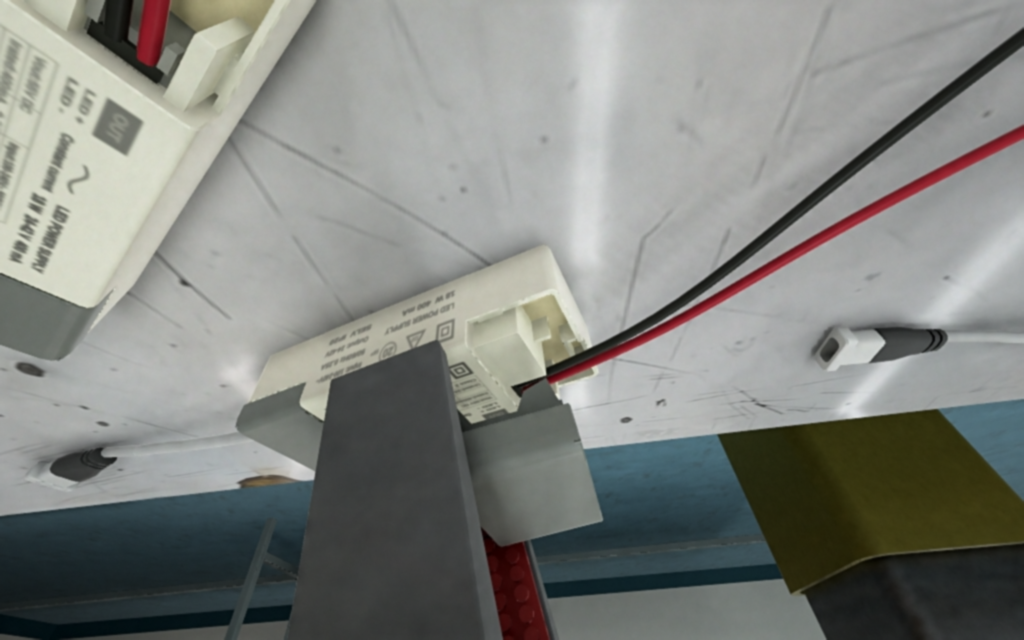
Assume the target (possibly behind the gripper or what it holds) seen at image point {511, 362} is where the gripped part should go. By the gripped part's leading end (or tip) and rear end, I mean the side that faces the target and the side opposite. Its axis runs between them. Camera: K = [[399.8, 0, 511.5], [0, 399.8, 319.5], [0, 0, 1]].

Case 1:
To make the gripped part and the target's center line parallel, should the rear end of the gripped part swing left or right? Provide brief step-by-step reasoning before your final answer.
Leading end at [515, 433]
10 mm back along its center line: [522, 474]
If it were straight, that would be at [518, 475]
The difference has a component of 4.3 px right
At about 4.7 px/mm, that's 4.3 / 4.7 = 0.9 mm
Its rear end leans asin(0.9 / 10) = 5° that way, so its leading end points left
Answer: left

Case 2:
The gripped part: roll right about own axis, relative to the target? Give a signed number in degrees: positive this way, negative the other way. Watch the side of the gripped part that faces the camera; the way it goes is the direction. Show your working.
Across its leading end, its midline runs from [470, 445] to [561, 420]
Matched to the target, that would run from [474, 449] to [558, 416]
So it's rolled about 11° right
Answer: +11

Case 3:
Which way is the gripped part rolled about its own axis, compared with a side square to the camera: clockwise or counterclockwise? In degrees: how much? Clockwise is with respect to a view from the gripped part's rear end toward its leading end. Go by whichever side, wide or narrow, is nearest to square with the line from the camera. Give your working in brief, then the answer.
Across its leading end, its midline runs from [470, 445] to [561, 420]
Square to the camera, that would run from [468, 441] to [561, 424]
So it's rolled about 9° counterclockwise
Answer: counterclockwise, 9 degrees

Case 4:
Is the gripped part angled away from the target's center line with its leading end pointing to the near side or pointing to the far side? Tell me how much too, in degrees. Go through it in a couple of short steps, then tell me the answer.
Leading end at [515, 433]
10 mm back along its center line: [522, 474]
If it were straight, that would be at [518, 475]
The difference has a component of 0.6 px to the near side
At about 2.02 px/mm, that's 0.6 / 2.02 = 0.3 mm
Its rear end leans asin(0.3 / 10) = 2° that way, so its leading end points to the far side
Answer: far side, 2 degrees
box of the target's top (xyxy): [471, 331, 547, 388]
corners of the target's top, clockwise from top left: [471, 348], [517, 331], [547, 375], [506, 388]
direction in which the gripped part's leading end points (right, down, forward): [-0.15, -0.68, 0.72]
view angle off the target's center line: 51 degrees
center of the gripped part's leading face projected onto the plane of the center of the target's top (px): [510, 363]
